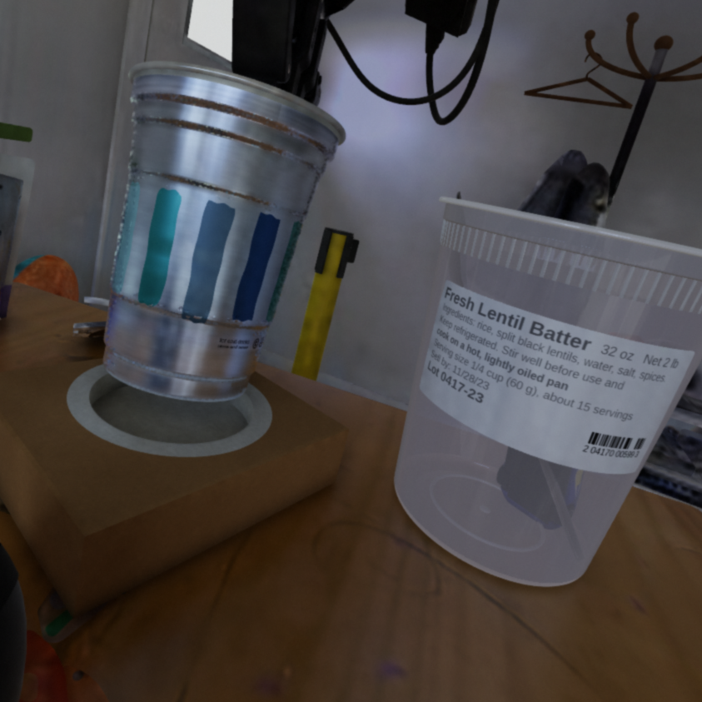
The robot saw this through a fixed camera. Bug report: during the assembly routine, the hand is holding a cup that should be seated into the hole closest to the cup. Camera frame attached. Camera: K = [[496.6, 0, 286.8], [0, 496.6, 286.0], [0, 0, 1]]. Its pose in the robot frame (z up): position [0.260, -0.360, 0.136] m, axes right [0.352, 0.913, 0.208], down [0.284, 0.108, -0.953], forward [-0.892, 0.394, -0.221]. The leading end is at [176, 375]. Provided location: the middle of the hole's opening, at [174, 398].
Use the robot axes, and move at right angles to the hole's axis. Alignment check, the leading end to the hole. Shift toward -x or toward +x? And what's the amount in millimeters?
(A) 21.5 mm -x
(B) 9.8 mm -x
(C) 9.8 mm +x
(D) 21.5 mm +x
C
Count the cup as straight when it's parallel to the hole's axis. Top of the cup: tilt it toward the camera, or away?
Toward
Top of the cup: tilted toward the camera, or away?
Away
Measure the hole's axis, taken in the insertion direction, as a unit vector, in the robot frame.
[0.00, 0.00, -1.00]
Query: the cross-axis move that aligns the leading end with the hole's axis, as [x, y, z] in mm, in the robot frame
[9.8, -1.1, 0.0]
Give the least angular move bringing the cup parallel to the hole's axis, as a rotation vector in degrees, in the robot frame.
[5, 7, 0]
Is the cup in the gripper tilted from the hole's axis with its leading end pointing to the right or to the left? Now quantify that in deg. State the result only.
left, 3°
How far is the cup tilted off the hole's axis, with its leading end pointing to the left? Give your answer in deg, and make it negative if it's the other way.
3
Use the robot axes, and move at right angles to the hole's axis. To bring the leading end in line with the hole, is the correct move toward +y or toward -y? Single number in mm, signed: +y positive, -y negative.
-1.1
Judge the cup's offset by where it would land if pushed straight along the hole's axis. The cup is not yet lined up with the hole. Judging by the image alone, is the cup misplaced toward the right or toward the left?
Toward the left
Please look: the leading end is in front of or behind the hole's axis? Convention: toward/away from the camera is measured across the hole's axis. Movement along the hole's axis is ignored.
behind
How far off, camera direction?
9.8 mm too far from the camera.
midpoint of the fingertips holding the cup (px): [251, 183]
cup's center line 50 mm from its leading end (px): [201, 269]
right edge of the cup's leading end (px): [245, 388]
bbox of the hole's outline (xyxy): [89, 364, 253, 443]
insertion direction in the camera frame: [-0.21, 0.95, 0.22]
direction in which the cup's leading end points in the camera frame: [-0.25, 0.97, 0.07]
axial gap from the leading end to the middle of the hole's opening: 6.6 mm
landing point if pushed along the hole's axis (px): [174, 388]
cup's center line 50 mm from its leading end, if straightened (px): [194, 270]
